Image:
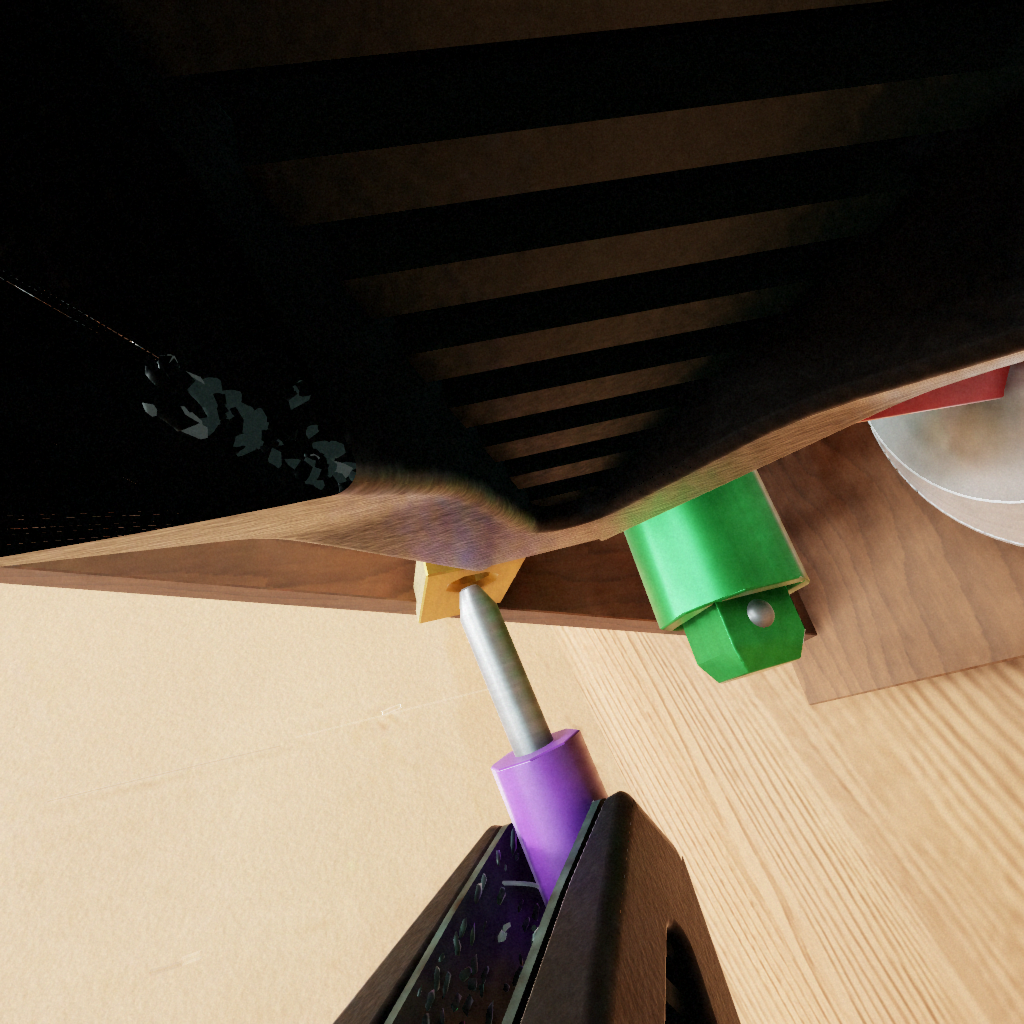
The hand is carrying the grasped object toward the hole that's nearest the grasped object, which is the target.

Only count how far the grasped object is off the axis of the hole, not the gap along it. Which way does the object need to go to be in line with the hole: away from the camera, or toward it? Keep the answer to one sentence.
It needs to go away from the camera.

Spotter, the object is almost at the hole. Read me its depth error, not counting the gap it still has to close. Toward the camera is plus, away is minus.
+7 mm

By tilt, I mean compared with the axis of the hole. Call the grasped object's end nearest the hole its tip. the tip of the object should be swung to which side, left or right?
right

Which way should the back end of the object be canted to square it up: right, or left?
It should be canted left.

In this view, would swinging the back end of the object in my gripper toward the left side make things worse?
No

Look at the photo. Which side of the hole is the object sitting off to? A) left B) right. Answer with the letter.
A

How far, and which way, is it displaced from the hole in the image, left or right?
1 mm left

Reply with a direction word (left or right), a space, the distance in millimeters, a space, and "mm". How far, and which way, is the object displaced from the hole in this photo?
left 1 mm

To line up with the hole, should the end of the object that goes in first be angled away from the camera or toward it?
away

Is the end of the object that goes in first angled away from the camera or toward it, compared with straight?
toward
